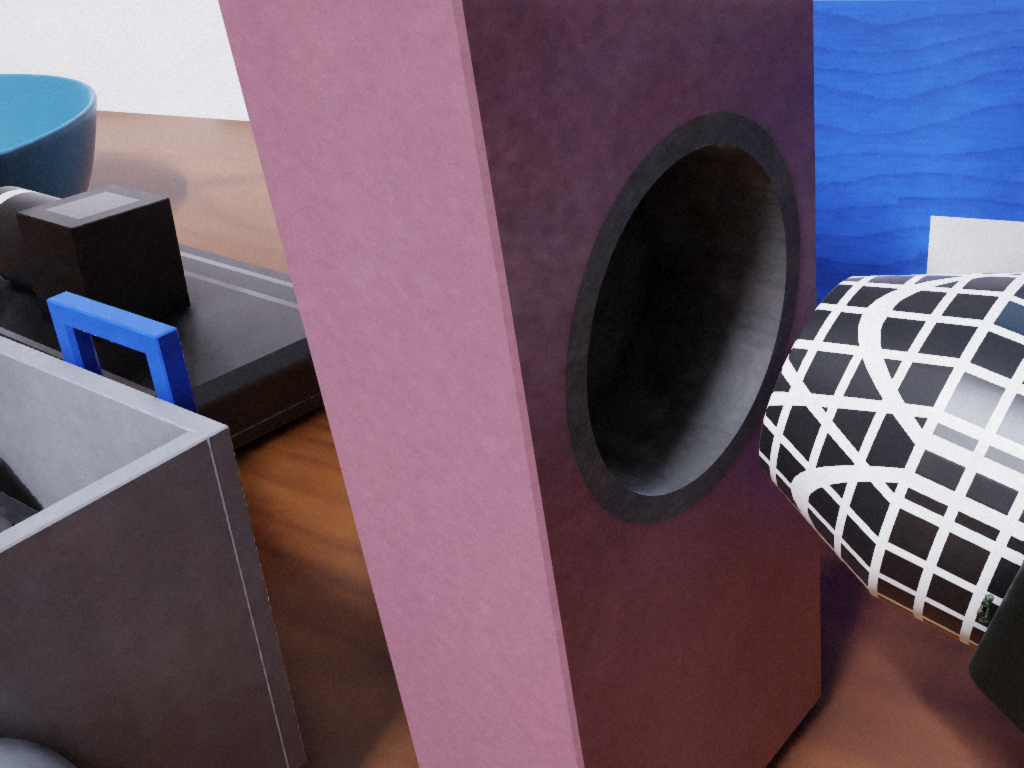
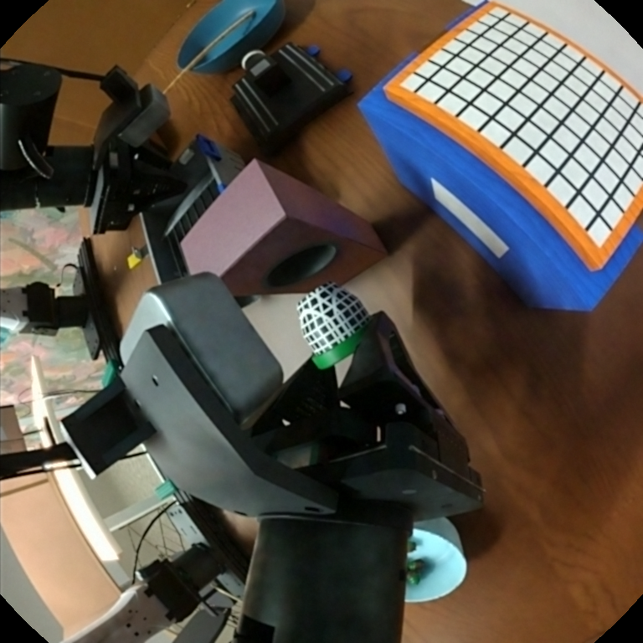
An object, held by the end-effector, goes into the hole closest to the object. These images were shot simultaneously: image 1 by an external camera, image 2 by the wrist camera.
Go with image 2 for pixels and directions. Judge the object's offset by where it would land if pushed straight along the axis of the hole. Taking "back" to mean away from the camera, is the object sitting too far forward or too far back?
too far back

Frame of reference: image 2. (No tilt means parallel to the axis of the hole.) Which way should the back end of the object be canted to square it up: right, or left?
It should be canted left.

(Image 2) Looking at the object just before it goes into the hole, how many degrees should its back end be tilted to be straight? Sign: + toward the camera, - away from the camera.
+10.3°

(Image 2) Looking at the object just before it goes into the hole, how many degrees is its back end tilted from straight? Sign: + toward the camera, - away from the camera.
-10.3°

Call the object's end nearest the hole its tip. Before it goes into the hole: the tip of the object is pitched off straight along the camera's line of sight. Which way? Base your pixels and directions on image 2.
Toward the lens
